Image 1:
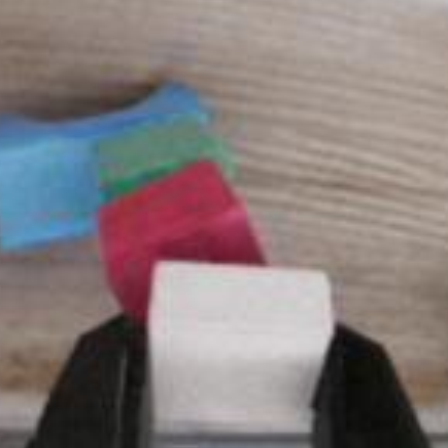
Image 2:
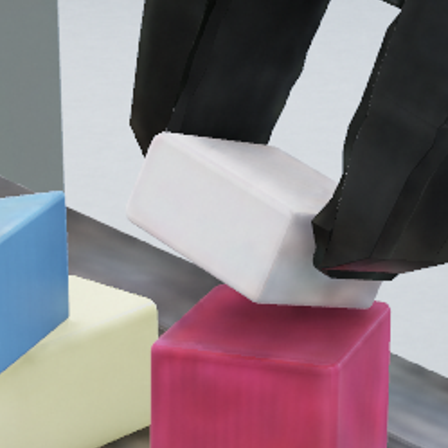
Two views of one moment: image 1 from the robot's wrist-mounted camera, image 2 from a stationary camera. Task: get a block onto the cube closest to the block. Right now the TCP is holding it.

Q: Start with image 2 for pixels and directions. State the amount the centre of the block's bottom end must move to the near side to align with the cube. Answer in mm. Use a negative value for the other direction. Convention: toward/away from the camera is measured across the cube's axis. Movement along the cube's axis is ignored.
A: 2.9

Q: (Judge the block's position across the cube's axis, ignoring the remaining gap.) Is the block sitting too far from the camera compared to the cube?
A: Yes

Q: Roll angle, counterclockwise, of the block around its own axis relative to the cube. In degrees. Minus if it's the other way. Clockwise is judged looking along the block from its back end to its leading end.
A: -23

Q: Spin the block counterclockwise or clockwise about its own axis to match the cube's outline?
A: counterclockwise

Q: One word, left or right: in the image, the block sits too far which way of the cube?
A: left

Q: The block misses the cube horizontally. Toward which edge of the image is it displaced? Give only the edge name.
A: left

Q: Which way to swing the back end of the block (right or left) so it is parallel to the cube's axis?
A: left

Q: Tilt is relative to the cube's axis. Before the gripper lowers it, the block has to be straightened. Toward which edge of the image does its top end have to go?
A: Left

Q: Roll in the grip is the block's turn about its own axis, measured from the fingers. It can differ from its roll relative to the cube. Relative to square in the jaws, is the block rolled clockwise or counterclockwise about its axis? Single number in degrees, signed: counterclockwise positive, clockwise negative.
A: -1

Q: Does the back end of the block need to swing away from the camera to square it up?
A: No

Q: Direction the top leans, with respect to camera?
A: Away from the camera.
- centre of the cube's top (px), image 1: (201, 299)
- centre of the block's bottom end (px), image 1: (235, 316)
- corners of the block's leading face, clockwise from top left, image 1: (154, 257), (328, 268), (303, 365), (155, 357)
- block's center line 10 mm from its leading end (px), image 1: (234, 358)
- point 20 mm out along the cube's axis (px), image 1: (224, 355)
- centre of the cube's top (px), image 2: (272, 320)
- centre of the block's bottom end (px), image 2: (246, 264)
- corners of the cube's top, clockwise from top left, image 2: (146, 343), (216, 278), (392, 298), (333, 367)
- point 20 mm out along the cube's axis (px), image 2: (271, 197)
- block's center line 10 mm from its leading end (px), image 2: (270, 206)
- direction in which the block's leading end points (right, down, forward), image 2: [-0.36, 0.90, 0.25]
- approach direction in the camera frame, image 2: [0.02, 0.94, 0.33]
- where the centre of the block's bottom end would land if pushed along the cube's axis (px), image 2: (246, 314)
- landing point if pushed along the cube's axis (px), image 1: (225, 294)
